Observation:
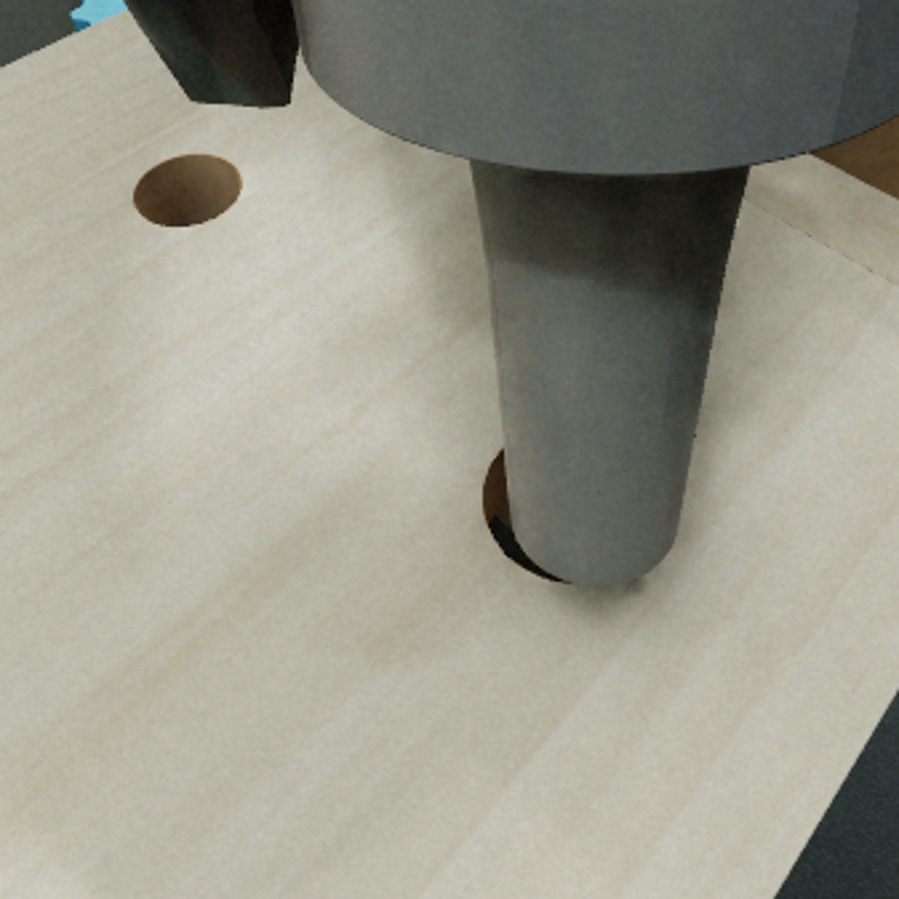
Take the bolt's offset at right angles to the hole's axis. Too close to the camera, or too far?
Too close.
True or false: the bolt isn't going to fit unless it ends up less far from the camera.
False
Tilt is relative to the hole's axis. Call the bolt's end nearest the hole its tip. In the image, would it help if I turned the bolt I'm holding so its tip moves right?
No
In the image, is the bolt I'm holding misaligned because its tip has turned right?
Yes
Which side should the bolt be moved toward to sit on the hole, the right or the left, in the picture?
left
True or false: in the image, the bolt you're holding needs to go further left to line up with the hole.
True
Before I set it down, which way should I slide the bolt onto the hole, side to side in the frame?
Left
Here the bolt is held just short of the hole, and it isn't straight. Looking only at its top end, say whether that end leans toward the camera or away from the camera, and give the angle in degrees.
Away from the camera, 9°
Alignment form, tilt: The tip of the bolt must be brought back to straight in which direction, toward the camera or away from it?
The tip must be brought back 9° away from the camera.
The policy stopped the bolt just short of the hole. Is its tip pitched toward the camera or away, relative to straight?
Its tip is pitched toward the camera.
